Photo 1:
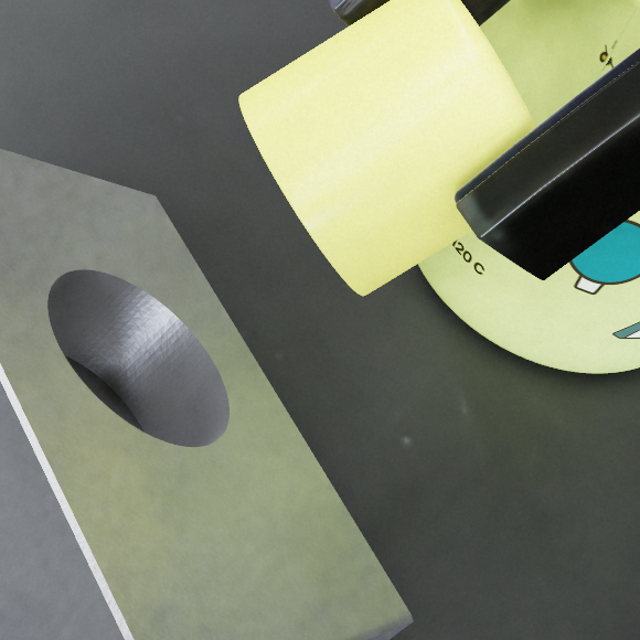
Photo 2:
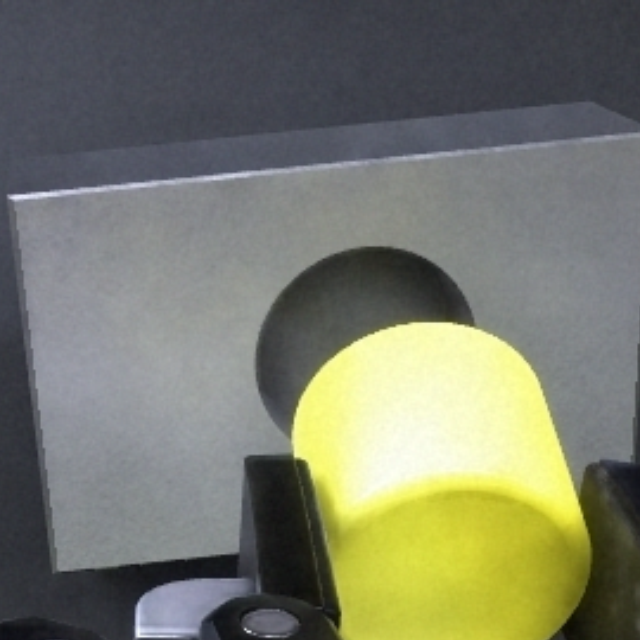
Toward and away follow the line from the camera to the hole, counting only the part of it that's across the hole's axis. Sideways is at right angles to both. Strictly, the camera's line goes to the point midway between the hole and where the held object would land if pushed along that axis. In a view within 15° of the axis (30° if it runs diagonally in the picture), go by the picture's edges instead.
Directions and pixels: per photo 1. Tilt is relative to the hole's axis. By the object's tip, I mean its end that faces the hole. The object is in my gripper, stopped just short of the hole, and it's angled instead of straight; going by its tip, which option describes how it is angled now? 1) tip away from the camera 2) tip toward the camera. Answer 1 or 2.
2
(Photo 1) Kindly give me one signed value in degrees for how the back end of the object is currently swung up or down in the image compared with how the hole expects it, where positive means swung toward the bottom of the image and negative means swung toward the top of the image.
+12.3°
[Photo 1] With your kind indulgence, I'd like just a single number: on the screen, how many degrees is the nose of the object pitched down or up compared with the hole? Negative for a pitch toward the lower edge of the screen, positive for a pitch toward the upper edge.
+12.3°
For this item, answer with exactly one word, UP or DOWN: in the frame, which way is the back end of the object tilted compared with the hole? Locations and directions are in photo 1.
DOWN
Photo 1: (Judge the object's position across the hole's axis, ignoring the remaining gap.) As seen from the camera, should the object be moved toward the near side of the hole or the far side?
far
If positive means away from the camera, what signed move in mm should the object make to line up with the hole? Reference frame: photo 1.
+1.7 mm
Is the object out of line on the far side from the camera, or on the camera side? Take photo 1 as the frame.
On the camera side, 1.7 mm.
